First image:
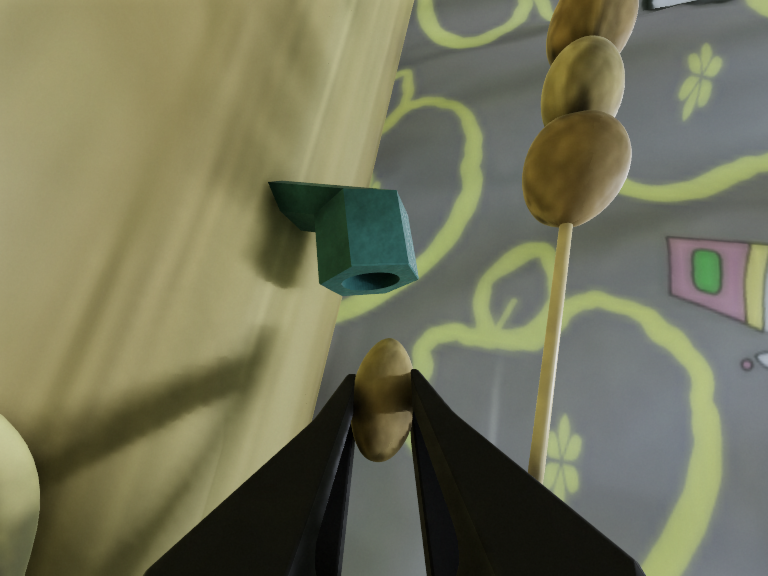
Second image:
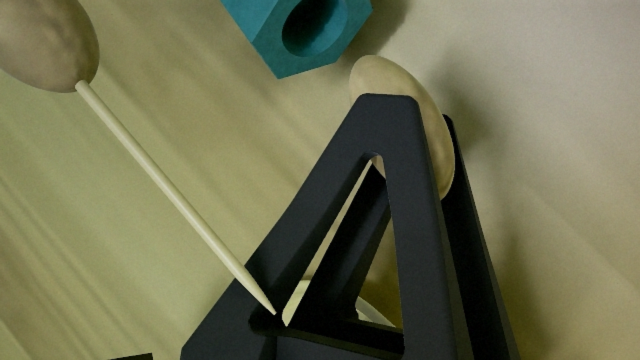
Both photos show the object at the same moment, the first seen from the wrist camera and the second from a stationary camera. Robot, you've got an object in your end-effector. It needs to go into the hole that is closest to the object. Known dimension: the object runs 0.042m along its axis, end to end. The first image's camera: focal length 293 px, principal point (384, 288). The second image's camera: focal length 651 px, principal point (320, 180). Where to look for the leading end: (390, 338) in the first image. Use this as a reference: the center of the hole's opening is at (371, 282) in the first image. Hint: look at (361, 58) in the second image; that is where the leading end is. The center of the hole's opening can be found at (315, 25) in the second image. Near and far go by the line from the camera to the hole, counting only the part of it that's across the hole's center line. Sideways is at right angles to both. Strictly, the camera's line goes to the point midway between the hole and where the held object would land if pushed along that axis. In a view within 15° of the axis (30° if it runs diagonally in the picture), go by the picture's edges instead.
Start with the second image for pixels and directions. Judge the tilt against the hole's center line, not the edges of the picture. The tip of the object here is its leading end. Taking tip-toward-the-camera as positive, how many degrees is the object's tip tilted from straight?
16 degrees
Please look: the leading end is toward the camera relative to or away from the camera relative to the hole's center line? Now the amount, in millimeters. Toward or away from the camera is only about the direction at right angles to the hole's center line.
5.4 mm toward
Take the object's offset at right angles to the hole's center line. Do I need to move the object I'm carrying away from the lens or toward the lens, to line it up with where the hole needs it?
I need to move it away from the lens.
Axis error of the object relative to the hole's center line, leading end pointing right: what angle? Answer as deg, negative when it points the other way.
10
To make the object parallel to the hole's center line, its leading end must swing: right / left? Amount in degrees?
10° left
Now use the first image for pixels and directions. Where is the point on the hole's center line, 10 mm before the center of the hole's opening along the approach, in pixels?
(374, 306)
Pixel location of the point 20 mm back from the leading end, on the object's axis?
(384, 391)
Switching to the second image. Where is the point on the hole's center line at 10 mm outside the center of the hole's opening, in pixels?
(332, 47)
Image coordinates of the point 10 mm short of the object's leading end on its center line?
(379, 90)
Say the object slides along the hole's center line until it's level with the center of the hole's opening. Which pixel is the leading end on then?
(318, 6)
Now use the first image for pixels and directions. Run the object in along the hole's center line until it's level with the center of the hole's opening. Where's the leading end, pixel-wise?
(383, 284)
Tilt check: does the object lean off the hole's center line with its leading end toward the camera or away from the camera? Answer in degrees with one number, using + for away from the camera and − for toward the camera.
13
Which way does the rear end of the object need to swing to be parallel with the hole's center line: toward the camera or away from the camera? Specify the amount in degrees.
13° away
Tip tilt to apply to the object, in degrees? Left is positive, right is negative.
+14°
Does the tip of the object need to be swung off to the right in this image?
No.
